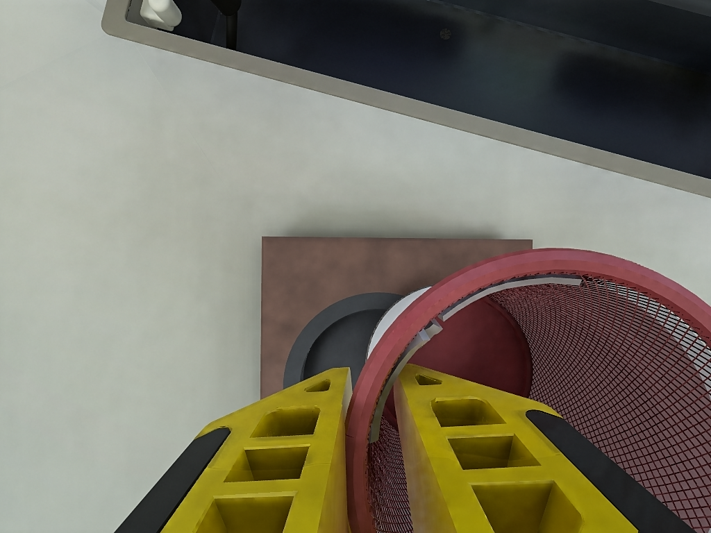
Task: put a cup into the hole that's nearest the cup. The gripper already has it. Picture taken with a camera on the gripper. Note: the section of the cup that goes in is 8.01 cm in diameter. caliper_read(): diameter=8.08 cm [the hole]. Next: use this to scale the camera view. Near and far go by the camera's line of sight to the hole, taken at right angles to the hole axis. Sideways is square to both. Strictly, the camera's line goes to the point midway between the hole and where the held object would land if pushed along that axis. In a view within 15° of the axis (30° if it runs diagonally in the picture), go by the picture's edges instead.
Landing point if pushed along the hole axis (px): (444, 361)
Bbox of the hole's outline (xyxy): [299, 308, 458, 467]
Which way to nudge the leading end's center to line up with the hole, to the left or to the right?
Left
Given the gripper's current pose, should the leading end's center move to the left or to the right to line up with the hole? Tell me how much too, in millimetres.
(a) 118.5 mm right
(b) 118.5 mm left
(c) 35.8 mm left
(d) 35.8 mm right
c
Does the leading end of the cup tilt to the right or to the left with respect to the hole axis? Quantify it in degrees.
2 deg left
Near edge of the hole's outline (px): (346, 315)
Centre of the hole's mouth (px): (378, 388)
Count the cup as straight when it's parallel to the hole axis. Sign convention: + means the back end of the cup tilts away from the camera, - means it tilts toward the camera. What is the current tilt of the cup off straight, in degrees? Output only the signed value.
-4
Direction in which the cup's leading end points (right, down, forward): [0.02, 0.06, 1.00]
